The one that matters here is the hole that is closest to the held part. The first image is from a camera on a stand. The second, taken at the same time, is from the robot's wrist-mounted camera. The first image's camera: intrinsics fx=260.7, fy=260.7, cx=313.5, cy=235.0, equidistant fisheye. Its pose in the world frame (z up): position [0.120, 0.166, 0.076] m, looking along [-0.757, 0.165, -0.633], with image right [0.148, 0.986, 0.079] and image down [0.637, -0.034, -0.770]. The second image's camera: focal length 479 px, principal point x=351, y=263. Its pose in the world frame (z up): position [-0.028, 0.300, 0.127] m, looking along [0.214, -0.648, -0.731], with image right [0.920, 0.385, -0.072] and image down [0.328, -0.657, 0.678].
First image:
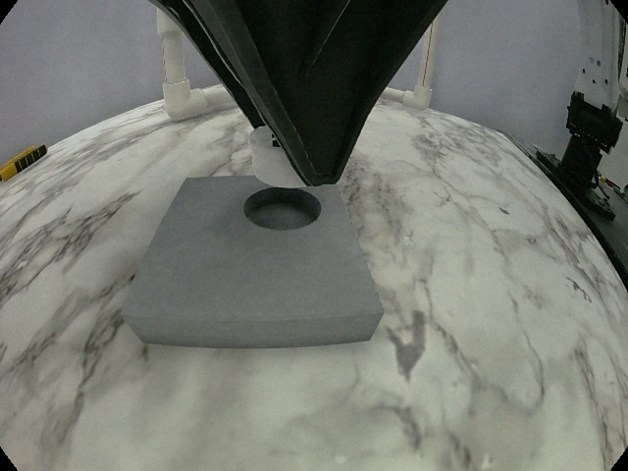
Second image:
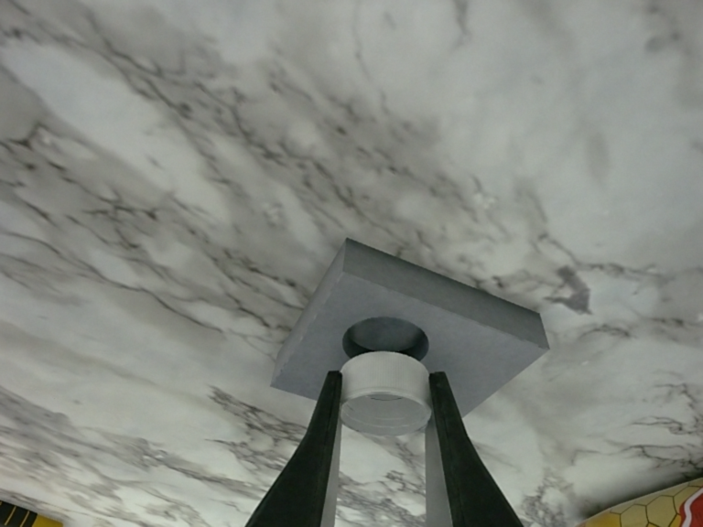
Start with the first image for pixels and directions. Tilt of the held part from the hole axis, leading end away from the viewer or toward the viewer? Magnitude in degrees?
2.2° away
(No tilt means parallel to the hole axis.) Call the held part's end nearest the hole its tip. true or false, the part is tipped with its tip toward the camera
false
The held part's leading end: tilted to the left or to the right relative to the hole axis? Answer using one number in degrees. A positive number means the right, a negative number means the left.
3.2
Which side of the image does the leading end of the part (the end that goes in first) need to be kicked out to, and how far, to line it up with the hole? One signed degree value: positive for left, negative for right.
3.2°
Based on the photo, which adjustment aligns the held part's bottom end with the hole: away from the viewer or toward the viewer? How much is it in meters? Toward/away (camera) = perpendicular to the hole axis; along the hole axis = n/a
0.0021 m toward
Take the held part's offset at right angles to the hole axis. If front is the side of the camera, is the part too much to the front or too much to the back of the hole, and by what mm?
Too much to the back, 2.1 mm.
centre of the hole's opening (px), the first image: x=282, y=205
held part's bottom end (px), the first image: x=292, y=169
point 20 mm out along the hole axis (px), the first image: x=283, y=160
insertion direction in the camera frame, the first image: [-0.08, 0.77, 0.63]
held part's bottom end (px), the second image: x=384, y=374
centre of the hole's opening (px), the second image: x=385, y=345
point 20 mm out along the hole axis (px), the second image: x=384, y=393
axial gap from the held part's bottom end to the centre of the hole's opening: 0.0155 m
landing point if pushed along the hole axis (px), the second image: x=385, y=338
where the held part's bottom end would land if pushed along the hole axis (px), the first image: x=291, y=203
